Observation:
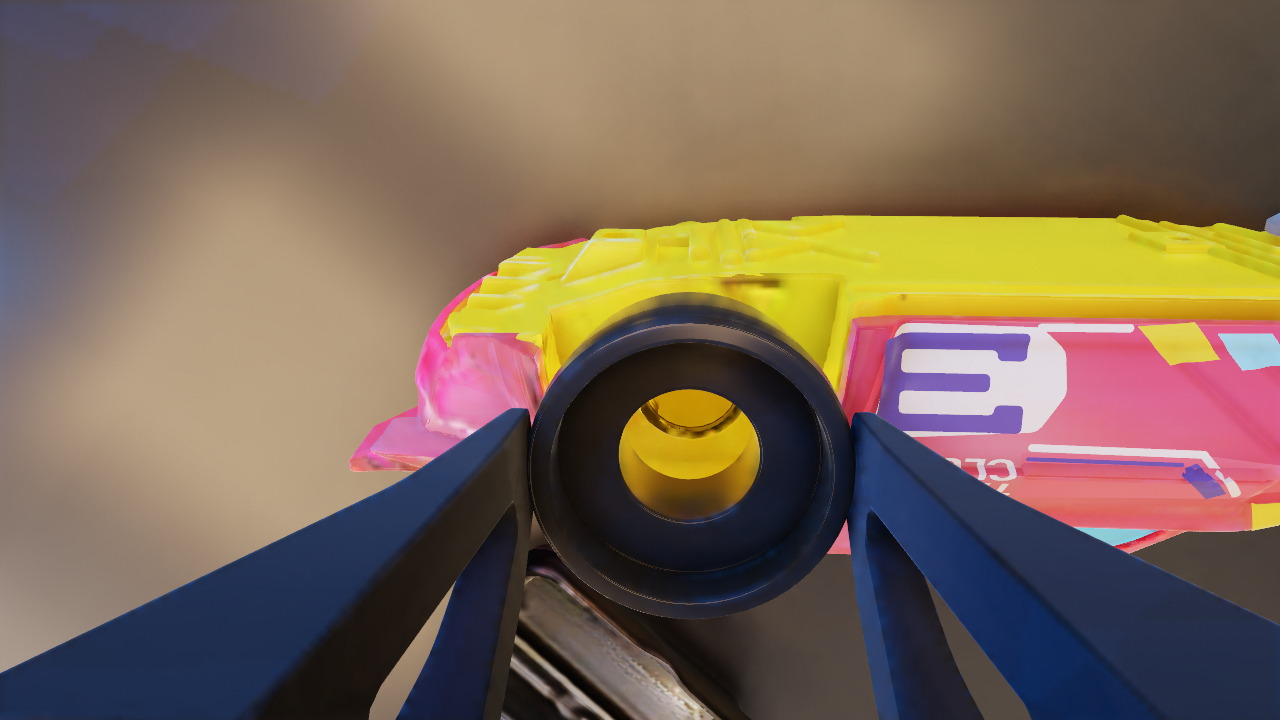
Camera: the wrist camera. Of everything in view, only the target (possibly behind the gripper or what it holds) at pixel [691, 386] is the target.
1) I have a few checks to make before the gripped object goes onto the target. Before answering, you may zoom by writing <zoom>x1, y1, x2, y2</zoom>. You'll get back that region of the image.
<zoom>480, 260, 830, 610</zoom>
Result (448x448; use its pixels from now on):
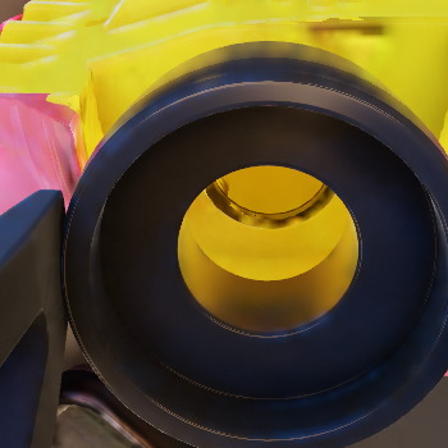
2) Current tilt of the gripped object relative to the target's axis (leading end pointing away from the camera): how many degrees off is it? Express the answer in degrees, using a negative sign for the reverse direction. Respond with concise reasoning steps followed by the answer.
If it were straight, the gripped object would be seen about 23° from end-on
It's seen about 21° from end-on
Its rear end leans 23 - 21 = 2° towards the camera, so its leading end points away from the camera
Answer: +2
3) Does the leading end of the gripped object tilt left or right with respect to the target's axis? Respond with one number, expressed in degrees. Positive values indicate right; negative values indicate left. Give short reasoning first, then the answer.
Leading end at [266, 205]
20 mm back along its center line: [267, 269]
If it were straight, that would be at [266, 275]
The difference has a component of 1.1 px right
At about 8.87 px/mm, that's 1.1 / 8.87 = 0.1 mm
Its rear end leans asin(0.1 / 20) = 0° that way
Answer: 0
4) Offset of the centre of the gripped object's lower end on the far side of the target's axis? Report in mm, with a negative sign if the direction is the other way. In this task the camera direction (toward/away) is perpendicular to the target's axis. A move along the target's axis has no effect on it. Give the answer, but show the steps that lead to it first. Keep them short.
Leading end at [266, 205], target at [270, 161]
Gap along the axis ≈ 3.5 mm
Pushed straight on, it lands at [266, 194]
Its miss has a component of 32.8 px away from the camera
Scale that way ≈ 6.97 px/mm
Offset = 32.8 / 6.97 = 4.7 mm
Answer: +4.7
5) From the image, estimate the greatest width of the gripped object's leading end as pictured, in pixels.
339
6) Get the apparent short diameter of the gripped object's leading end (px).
315
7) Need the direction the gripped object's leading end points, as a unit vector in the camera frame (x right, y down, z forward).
[0.05, -0.29, 0.95]
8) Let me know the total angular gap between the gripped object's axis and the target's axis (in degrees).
2
